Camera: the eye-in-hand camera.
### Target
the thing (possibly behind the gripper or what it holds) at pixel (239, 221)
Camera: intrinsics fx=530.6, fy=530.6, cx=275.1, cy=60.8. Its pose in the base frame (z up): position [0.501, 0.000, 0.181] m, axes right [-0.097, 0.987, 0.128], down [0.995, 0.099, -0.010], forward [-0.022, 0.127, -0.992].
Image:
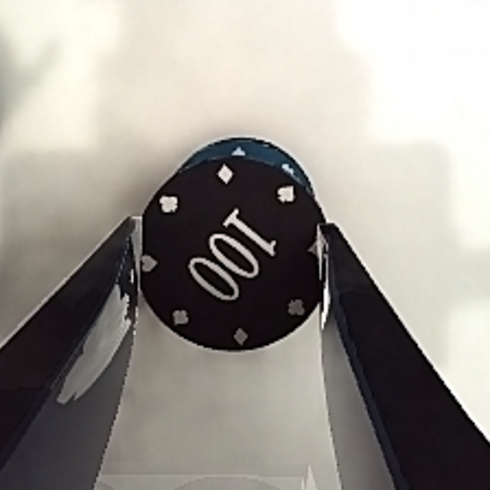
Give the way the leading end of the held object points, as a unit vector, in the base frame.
[-0.09, 0.12, -0.99]
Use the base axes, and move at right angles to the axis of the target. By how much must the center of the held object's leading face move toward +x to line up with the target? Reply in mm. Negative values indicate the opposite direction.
0.7
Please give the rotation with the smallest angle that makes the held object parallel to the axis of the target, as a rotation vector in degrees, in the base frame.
[-7, -5, 0]
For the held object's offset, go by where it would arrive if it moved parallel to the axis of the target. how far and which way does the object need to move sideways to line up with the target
2.2 mm right
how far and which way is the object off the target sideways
2.2 mm left
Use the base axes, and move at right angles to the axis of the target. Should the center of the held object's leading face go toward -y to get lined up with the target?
No
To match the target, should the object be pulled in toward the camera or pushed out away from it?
Pushed out
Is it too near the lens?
Yes
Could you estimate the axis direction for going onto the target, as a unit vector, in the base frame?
[0.00, 0.00, -1.00]
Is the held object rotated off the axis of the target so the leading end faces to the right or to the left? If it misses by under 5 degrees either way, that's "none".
Right
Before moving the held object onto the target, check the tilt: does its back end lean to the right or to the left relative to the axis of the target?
Left
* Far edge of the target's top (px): [253, 299]
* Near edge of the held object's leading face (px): [216, 156]
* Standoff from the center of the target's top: 22.7 mm
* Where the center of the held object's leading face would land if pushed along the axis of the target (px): [229, 217]
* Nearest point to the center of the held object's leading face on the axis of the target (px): [246, 254]
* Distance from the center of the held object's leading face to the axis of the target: 2.6 mm
